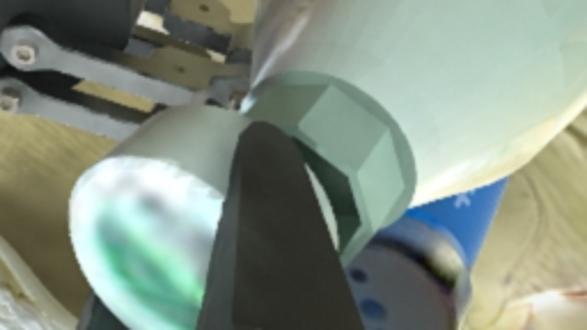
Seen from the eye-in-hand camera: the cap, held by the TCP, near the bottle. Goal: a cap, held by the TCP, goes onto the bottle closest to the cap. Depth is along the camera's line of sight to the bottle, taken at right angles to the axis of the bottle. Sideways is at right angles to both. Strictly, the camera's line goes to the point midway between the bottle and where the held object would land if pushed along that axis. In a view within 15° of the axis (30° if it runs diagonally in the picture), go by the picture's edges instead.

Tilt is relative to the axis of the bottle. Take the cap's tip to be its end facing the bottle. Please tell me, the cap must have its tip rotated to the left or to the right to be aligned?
To the left.
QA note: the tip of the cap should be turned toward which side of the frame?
Left
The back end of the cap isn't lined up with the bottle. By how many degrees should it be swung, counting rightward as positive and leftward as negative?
+3.0°
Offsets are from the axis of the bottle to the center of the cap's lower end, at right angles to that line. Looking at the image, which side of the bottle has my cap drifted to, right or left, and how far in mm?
Left, 5.4 mm
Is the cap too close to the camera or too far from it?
Too close
